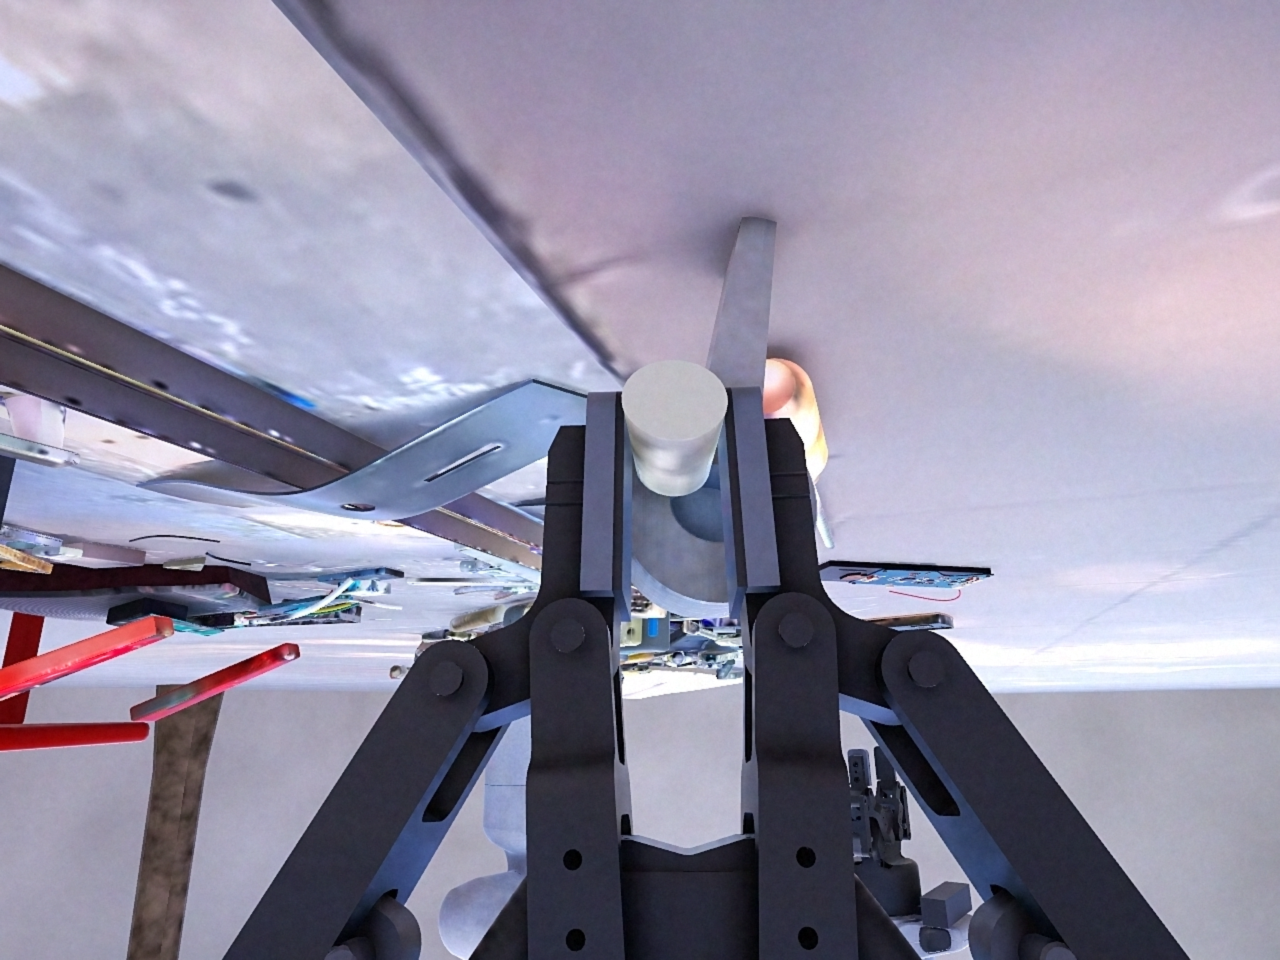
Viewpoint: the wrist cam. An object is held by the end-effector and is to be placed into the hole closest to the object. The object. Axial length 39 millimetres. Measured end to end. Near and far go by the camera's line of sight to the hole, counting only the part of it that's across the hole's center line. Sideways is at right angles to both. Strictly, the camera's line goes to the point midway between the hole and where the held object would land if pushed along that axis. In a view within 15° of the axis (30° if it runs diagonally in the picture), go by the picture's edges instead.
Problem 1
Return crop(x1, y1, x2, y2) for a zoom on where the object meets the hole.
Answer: crop(490, 320, 780, 610)
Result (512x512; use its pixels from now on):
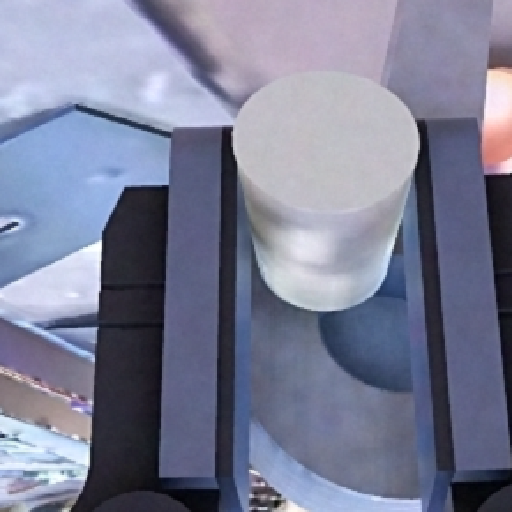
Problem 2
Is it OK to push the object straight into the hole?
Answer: No. Swing the object's tail end 4 degrees right, pivoting on its leading end. Shift the object 12.1 mm right and 2.4 mm to the near side. Then slide it straight in.
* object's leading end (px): (322, 261)
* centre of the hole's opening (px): (401, 322)
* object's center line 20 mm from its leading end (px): (324, 206)
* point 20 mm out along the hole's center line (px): (428, 276)
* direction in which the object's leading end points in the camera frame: [0.03, 0.28, 0.96]
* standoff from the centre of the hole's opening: 2.6 mm
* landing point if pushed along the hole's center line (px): (320, 267)
